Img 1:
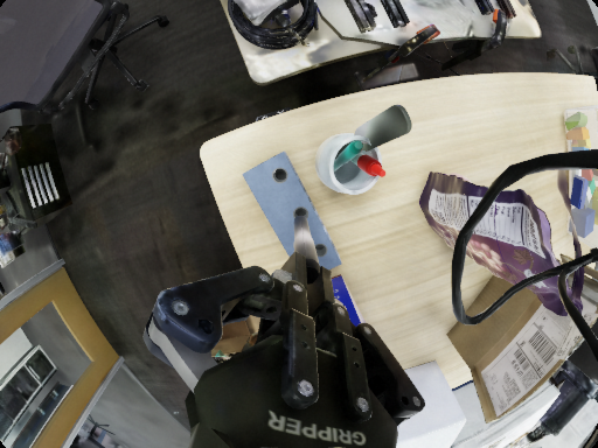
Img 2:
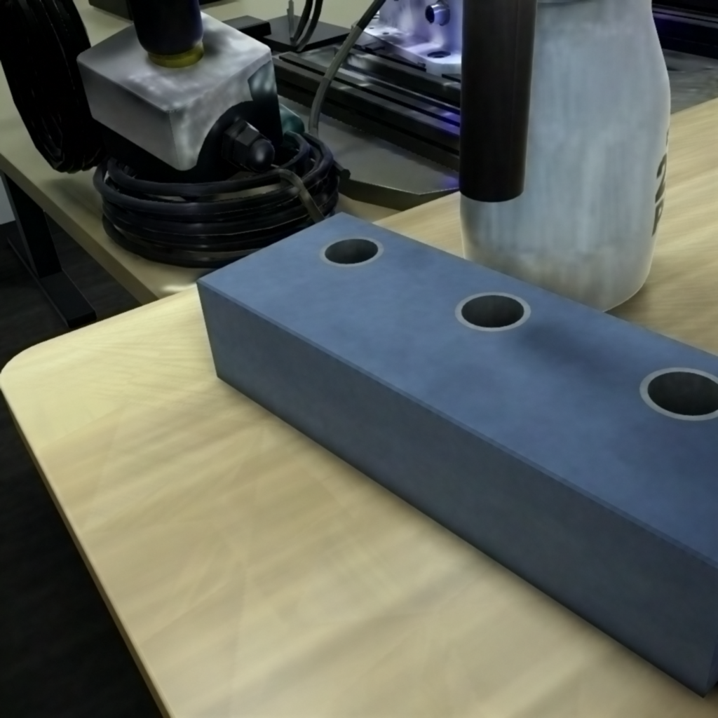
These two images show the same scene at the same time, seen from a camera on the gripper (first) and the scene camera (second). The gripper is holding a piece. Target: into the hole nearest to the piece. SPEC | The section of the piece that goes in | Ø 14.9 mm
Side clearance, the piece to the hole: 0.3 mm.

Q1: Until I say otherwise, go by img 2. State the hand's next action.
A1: Tilt the piece's tail end 3° left, pivoting on its leading end. Then guide it straight in.
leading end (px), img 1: [300, 221]
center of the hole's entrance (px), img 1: [300, 214]
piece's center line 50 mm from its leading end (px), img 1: [303, 238]
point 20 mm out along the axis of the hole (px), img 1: [300, 218]
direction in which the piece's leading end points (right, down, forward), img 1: [-0.04, -0.30, 0.95]
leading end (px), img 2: [491, 190]
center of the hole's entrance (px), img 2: [492, 311]
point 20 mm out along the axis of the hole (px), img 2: [492, 239]
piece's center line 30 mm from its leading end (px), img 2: [497, 56]
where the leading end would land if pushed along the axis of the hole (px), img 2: [491, 311]
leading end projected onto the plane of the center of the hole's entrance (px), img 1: [300, 214]
